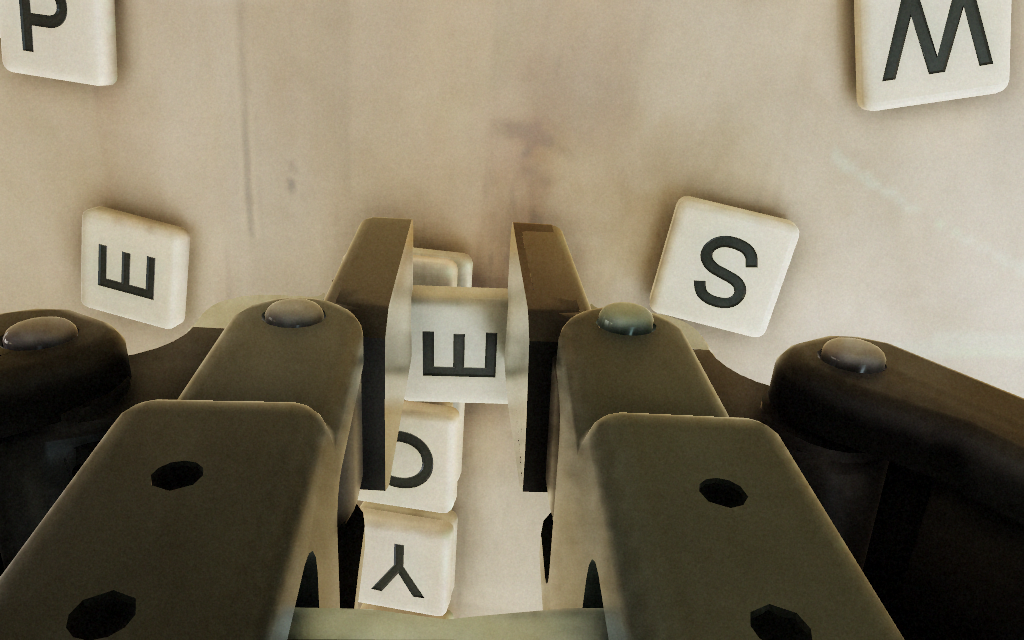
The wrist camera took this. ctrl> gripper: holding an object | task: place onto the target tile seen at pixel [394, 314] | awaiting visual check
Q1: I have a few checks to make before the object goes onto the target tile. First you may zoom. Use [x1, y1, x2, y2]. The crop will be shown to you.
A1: [290, 180, 700, 590]
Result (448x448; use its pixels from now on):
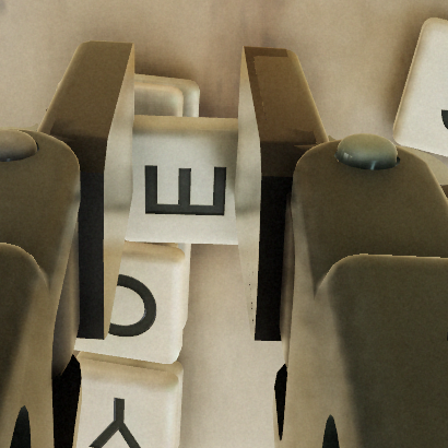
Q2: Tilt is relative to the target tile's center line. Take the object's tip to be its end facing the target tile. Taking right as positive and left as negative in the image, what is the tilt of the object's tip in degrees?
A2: -11.1°
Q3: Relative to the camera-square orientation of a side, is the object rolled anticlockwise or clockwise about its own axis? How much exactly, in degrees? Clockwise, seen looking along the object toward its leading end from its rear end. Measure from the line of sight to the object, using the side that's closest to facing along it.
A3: 2.0 degrees anticlockwise
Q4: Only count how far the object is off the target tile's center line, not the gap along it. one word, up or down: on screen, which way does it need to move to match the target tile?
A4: up
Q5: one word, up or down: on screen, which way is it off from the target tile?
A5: down
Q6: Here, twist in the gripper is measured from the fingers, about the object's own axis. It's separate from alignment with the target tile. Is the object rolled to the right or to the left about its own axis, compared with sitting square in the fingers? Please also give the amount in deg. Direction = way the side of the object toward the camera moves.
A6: 0.9 degrees left
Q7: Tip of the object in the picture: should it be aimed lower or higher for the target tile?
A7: lower
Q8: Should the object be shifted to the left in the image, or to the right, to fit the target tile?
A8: It should be shifted to the left.
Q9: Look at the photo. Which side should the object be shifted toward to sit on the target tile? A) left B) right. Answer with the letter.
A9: A
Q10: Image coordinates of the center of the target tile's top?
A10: (113, 147)
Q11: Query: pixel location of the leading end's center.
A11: (187, 174)
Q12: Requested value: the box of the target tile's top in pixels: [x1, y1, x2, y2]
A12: [53, 79, 177, 213]
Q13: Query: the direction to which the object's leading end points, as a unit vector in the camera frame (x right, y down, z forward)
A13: [-0.02, -0.51, 0.86]
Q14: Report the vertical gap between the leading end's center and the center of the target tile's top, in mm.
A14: 5.8
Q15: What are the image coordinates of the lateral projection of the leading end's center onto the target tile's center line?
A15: (101, 159)
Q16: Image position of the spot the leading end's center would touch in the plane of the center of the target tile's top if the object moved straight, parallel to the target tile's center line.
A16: (196, 161)
